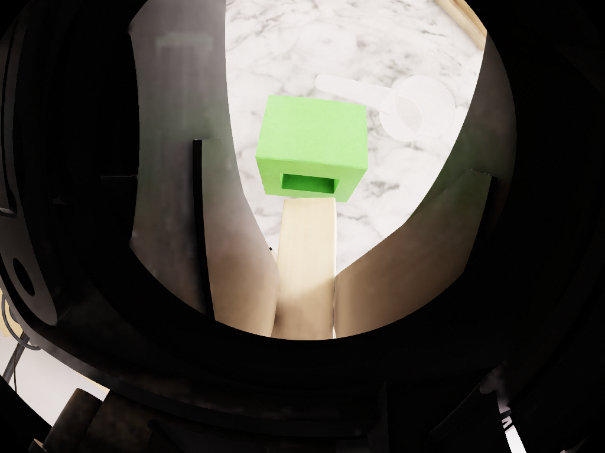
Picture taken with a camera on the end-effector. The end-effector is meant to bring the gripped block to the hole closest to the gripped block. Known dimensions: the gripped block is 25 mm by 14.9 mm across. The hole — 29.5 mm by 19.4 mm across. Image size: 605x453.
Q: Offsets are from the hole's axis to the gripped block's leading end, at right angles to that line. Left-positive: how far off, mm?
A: -2.2 mm

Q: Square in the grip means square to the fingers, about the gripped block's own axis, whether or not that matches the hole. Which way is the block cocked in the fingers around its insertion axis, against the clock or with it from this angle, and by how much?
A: Against the clock, 12°

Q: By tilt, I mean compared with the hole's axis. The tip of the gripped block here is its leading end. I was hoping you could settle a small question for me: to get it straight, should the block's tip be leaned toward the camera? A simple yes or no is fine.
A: Yes

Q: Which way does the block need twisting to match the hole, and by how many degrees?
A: Clockwise, 13°
